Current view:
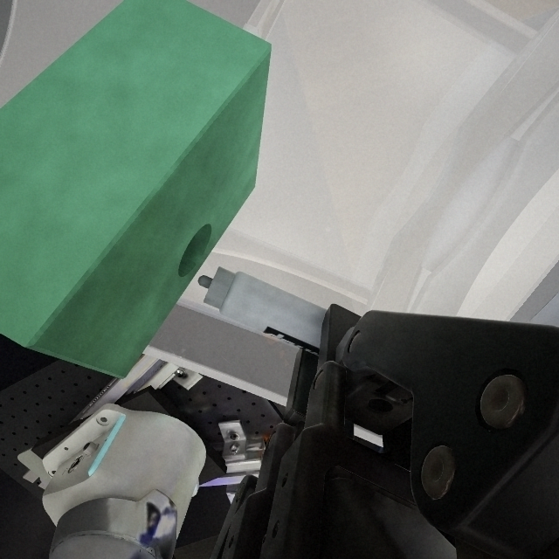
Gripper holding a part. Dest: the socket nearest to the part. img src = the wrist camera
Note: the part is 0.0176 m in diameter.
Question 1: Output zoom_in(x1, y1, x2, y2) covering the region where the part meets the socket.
zoom_in(140, 170, 370, 400)
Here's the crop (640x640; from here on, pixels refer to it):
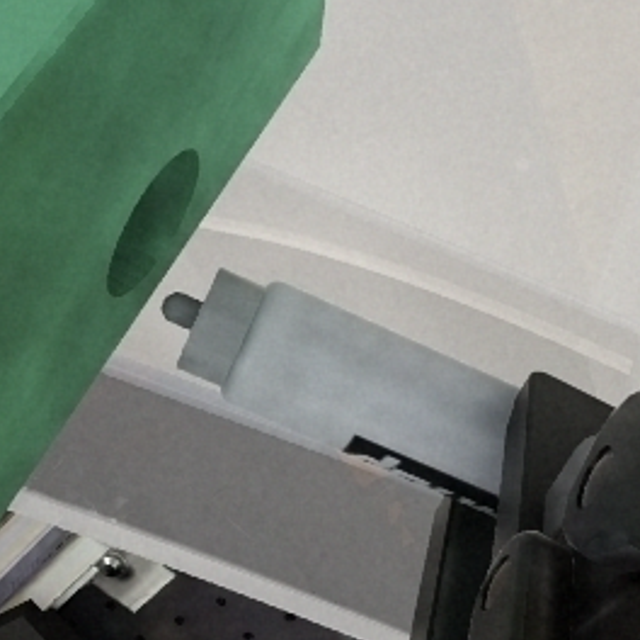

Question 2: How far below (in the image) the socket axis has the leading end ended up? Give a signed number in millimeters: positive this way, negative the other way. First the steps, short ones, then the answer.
Leading end at (162, 301), socket at (155, 223)
Gap along the axis ≈ 3.6 mm
Pushed straight in, it lands at (139, 288)
Its miss has a component of 64.2 px down in the image
Scale that way ≈ 7.91 px/mm
Offset = 64.2 / 7.91 = 8.1 mm
So: 8.1

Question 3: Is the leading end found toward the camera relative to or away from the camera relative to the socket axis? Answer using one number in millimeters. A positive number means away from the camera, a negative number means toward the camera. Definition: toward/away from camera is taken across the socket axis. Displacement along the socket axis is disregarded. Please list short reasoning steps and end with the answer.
Leading end at (162, 301), socket at (155, 223)
Gap along the axis ≈ 3.6 mm
Pushed straight in, it lands at (139, 288)
Its miss has a component of 18.0 px away from the camera
Scale that way ≈ 2.2 px/mm
Offset = 18.0 / 2.2 = 8.2 mm
So: 8.2

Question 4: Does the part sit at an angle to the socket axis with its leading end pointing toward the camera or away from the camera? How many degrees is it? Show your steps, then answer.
If it were straight, the part would be seen about 76° from end-on
It's seen about 87° from end-on
Its back end leans 87 - 76 = 11° away from the camera, so its leading end points toward the camera
So: Toward, 11°

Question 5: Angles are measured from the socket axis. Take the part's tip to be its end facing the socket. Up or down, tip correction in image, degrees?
Up 5°

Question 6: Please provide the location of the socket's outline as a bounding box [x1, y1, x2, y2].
[107, 149, 199, 297]

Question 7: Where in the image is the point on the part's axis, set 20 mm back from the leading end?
(302, 363)

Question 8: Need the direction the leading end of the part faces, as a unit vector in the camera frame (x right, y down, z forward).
[-0.90, -0.41, -0.14]

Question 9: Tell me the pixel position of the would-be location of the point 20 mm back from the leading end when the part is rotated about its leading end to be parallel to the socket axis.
(296, 376)
